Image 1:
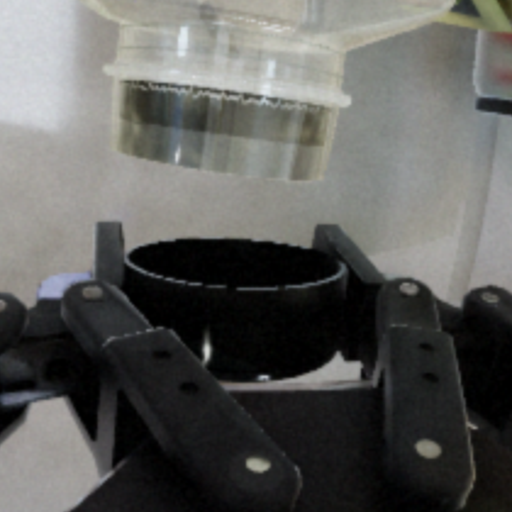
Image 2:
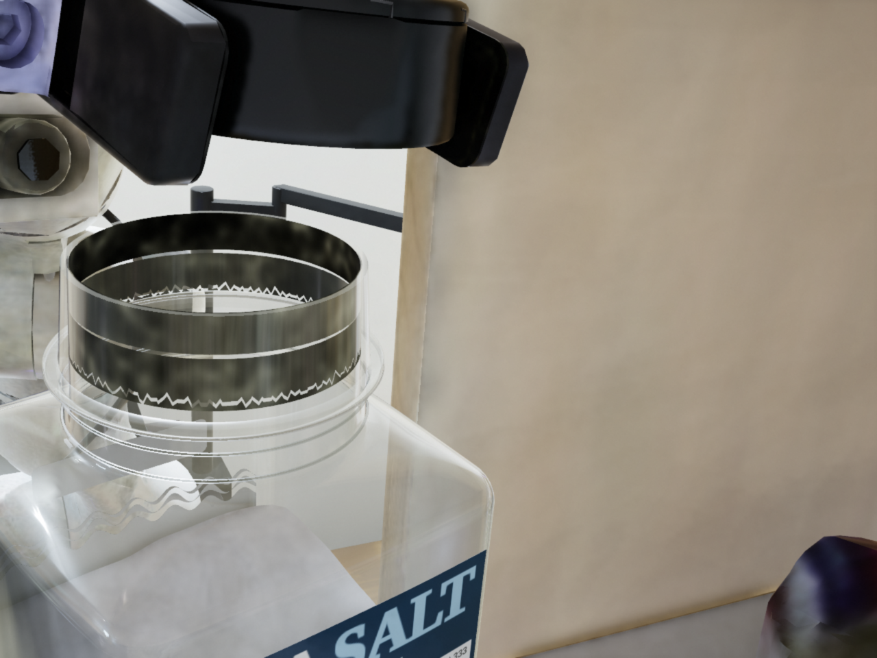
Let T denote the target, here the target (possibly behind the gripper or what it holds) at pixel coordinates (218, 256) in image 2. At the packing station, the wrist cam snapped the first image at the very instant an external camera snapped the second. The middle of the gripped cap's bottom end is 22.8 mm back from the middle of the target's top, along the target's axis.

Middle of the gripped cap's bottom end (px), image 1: (234, 258)
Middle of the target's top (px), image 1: (217, 162)
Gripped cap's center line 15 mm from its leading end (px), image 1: (230, 318)
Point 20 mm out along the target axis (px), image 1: (204, 248)
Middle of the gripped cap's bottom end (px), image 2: (280, 116)
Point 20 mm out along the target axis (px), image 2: (217, 134)
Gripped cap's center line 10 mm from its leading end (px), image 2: (284, 50)
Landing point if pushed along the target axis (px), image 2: (277, 254)
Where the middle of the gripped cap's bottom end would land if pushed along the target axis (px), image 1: (249, 164)
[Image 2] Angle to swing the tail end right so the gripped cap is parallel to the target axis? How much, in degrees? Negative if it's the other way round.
-3
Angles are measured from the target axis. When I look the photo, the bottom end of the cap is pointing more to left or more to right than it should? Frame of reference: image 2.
left
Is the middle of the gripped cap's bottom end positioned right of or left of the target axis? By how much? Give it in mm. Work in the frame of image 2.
9.4 mm right
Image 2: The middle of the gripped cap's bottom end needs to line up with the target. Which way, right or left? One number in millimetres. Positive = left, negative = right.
9.4
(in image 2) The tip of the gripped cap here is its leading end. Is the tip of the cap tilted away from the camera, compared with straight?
No
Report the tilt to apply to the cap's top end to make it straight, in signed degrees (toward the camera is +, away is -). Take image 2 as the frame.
+5°
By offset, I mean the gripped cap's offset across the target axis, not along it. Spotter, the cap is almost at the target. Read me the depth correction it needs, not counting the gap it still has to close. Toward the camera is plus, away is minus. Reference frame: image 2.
+1.8 mm
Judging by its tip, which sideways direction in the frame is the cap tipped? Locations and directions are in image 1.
Left
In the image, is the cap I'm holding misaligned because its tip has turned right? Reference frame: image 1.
No
